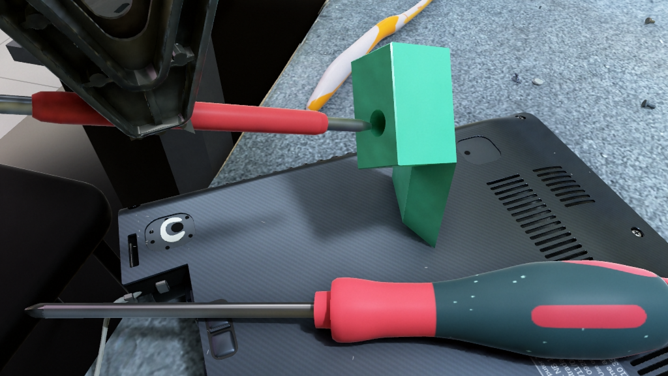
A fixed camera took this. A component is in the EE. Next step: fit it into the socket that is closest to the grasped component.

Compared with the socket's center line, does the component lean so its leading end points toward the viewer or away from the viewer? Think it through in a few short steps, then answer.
If it were straight, the component would be seen about 56° from end-on
It's seen about 52° from end-on
Its back end leans 56 - 52 = 4° toward the viewer, so its leading end points away from the viewer
Final answer: away

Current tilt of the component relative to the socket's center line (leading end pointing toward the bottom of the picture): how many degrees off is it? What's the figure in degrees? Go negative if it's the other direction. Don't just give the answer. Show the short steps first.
Leading end at x=370, y=126
50 mm back along its center line: x=203, y=116
If it were straight, that would be at x=200, y=126
The difference has a component of 10.2 px toward the top of the picture
At about 4.2 px/mm, that's 10.2 / 4.2 = 2.4 mm
Its back end leans asin(2.4 / 50) = 3° that way, so its leading end points toward the bottom of the picture
Final answer: 3

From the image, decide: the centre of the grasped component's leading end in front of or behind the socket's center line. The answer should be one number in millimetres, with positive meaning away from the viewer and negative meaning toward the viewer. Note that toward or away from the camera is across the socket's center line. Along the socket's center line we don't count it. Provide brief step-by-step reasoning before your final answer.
Leading end at x=370, y=126, socket at x=377, y=123
Gap along the axis ≈ 4.6 mm
Pushed straight in, it lands at x=382, y=126
Its miss has a component of 5.4 px toward the viewer
Scale that way ≈ 1.92 px/mm
Offset = 5.4 / 1.92 = 2.8 mm
Final answer: -2.8

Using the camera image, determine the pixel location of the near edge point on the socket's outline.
x=385, y=123

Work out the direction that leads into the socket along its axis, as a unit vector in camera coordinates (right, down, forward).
[0.87, -0.07, 0.49]

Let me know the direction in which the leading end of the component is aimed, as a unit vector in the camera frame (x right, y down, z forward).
[0.83, -0.02, 0.55]

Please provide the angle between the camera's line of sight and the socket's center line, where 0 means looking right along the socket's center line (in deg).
55°

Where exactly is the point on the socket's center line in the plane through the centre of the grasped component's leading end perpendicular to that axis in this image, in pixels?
x=364, y=123
